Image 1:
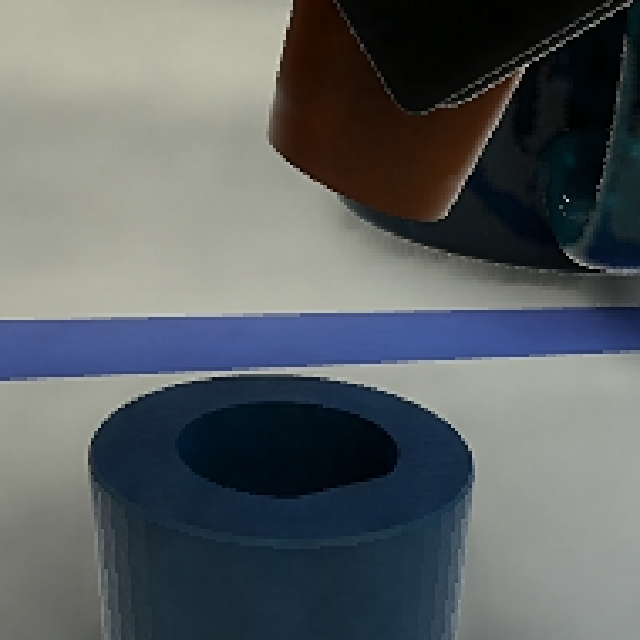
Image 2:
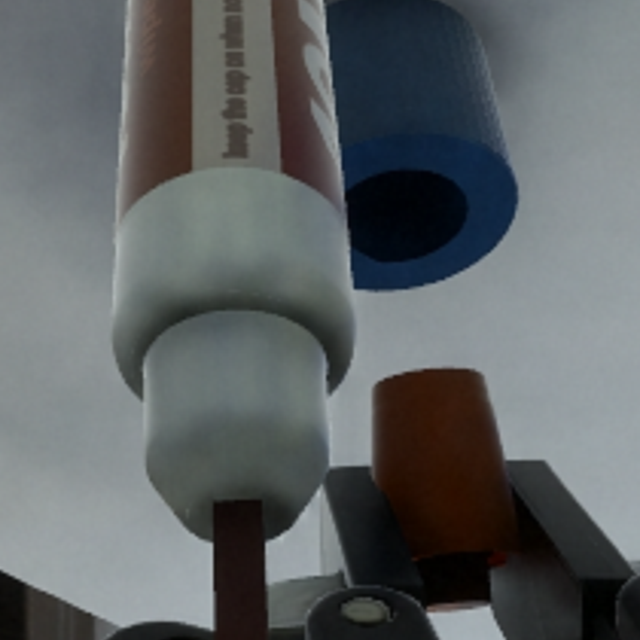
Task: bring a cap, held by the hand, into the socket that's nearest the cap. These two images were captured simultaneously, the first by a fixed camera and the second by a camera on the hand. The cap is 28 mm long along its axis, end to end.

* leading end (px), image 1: (359, 172)
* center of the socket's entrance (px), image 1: (290, 446)
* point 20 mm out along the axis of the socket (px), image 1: (293, 219)
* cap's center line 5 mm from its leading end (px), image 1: (382, 111)
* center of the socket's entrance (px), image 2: (398, 217)
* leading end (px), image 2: (428, 384)
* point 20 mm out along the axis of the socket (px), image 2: (418, 335)
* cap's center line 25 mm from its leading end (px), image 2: (451, 580)
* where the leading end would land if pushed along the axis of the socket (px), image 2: (403, 240)
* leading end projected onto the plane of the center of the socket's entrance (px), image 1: (347, 451)

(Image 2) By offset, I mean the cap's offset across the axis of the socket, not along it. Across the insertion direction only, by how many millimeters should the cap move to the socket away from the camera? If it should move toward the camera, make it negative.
-5 mm

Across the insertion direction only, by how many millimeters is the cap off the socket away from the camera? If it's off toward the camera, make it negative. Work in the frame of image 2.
+5 mm

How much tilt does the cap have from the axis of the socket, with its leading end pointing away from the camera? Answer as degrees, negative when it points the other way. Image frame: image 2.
-18

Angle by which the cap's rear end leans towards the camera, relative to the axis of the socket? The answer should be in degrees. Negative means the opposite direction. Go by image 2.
-18

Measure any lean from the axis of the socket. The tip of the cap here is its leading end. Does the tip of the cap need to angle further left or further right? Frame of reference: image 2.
Further left
